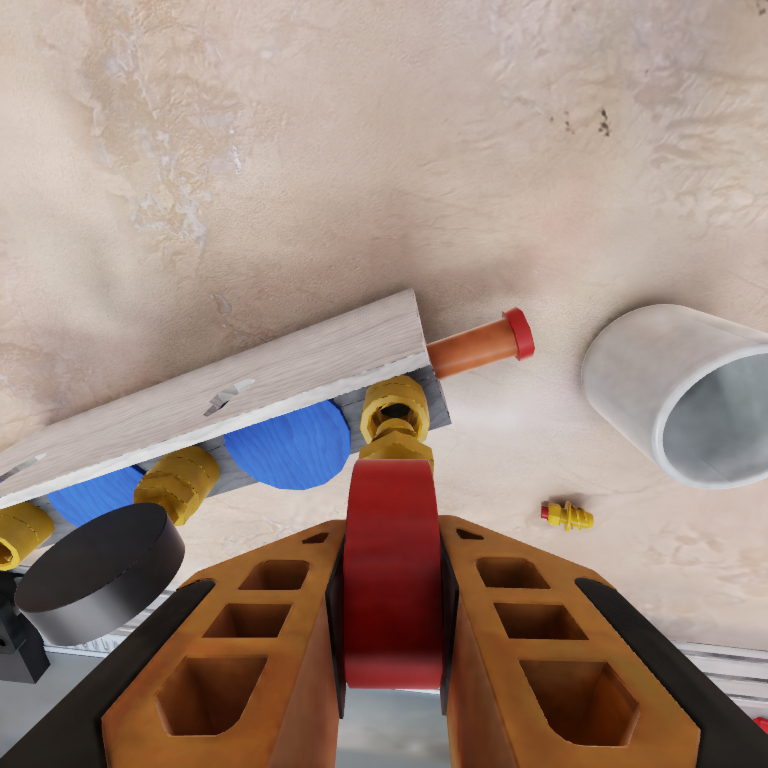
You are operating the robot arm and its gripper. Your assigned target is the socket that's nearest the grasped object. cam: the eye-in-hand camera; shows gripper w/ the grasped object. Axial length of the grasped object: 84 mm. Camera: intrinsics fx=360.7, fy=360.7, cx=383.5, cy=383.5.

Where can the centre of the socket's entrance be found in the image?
(394, 426)
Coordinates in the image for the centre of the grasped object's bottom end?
(395, 432)
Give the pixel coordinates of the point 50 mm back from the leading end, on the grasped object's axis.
(396, 528)
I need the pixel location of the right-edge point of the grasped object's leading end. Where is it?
(413, 432)
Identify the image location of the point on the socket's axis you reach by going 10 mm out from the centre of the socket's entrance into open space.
(394, 439)
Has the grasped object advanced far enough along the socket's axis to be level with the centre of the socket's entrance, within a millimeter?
No
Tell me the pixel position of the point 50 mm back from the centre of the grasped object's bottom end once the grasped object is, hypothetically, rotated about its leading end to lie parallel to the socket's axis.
(393, 531)
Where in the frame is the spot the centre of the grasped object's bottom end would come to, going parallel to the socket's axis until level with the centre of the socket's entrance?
(395, 420)
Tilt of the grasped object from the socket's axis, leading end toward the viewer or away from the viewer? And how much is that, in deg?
Away, 1°
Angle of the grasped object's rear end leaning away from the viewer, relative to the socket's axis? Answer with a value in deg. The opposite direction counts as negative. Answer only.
-1
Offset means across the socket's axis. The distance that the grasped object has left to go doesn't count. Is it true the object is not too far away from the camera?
Yes
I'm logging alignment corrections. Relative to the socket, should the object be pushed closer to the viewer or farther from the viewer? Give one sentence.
It should be pushed farther from the viewer.
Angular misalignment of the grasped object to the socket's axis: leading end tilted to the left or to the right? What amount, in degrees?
Left, 1°
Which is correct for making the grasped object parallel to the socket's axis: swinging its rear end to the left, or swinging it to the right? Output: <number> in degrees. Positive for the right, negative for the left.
-1
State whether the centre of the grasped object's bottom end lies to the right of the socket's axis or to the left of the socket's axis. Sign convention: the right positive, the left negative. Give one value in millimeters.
0.3
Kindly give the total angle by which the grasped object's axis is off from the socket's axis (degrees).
2°
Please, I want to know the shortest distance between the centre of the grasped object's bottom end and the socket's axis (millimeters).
2.9 mm
